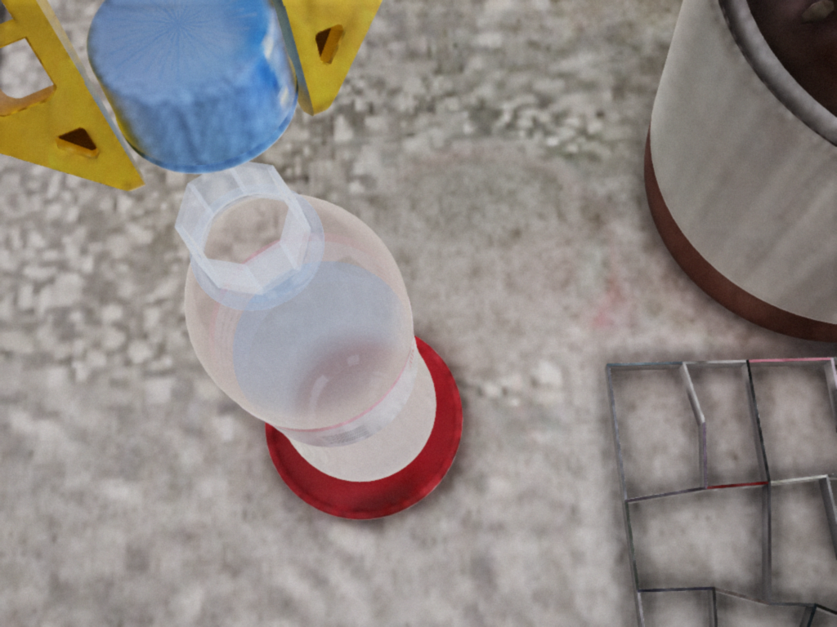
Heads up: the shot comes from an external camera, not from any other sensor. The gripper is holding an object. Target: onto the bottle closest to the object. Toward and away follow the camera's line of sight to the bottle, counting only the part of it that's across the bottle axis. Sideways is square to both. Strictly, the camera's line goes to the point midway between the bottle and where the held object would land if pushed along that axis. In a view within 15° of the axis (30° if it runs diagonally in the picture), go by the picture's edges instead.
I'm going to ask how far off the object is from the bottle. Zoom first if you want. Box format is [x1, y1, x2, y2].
[0, 0, 400, 400]
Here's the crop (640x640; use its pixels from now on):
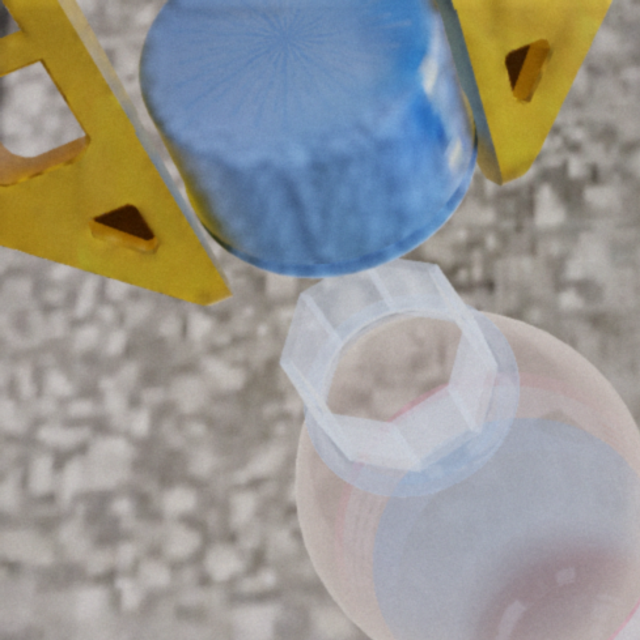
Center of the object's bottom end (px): (336, 164)
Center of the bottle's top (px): (377, 340)
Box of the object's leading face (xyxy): [193, 56, 479, 282]
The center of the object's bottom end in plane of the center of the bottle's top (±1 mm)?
No
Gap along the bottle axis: 35.0 mm
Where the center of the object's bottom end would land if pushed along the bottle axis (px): (412, 301)
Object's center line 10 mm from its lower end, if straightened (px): (308, 113)
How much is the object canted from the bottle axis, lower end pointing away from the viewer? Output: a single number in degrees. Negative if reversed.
-7
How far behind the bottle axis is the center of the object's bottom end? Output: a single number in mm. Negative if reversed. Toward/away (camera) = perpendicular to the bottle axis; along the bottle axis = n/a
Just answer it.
2.5
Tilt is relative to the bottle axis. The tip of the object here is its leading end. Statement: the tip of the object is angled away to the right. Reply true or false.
false
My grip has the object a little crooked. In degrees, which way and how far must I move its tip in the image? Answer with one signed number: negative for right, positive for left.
-6°
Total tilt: 9°
